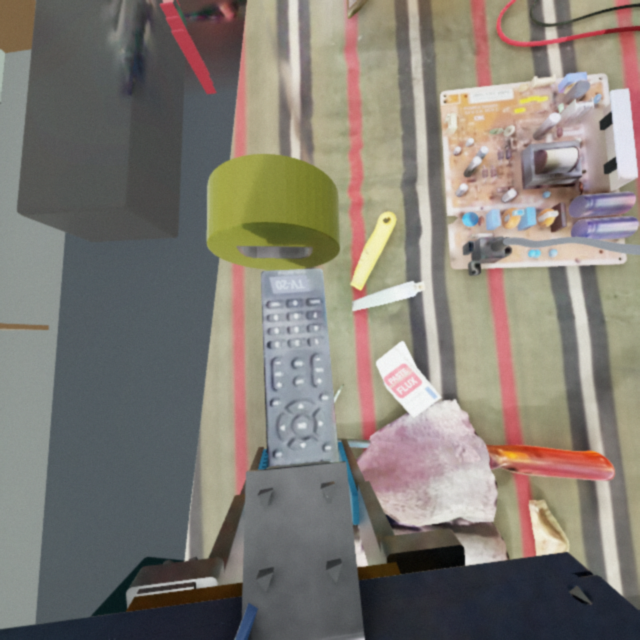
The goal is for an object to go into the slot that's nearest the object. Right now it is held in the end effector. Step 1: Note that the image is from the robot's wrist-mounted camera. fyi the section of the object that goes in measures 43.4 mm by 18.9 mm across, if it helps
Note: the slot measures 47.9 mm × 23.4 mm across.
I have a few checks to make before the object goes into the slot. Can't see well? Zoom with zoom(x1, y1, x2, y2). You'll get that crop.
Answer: zoom(90, 190, 420, 520)
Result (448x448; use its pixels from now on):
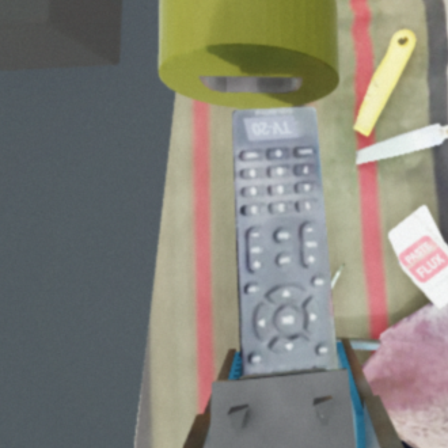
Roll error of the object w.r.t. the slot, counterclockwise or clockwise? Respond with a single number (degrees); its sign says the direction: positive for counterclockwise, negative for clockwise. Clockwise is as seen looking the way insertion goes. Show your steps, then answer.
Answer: Across its leading end, its midline runs from x=233, y=114 to x=314, y=111
Matched to the slot, that would run from x=233, y=115 to x=314, y=111
So it's rolled about 0°
=> 0
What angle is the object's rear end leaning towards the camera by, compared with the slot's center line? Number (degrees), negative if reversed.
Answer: 3
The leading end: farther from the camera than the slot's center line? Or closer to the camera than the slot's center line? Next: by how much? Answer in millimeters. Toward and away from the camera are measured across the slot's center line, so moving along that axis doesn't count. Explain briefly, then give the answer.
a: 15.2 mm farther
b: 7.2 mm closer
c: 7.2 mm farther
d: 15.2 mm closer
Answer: Leading end at x=274, y=113, slot at x=253, y=85
Gap along the axis ≈ 17.6 mm
Pushed straight in, it lands at x=274, y=81
Its miss has a component of 4.7 px closer to the camera
Scale that way ≈ 0.65 px/mm
Offset = 4.7 / 0.65 = 7.2 mm
=> b
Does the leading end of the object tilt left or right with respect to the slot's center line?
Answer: left
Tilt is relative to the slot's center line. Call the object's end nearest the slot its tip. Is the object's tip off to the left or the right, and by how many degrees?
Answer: The left, 3°
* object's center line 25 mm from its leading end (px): x=277, y=159
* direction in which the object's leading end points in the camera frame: [-0.07, -0.99, 0.11]
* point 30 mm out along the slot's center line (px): x=253, y=138
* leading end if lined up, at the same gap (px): x=253, y=116
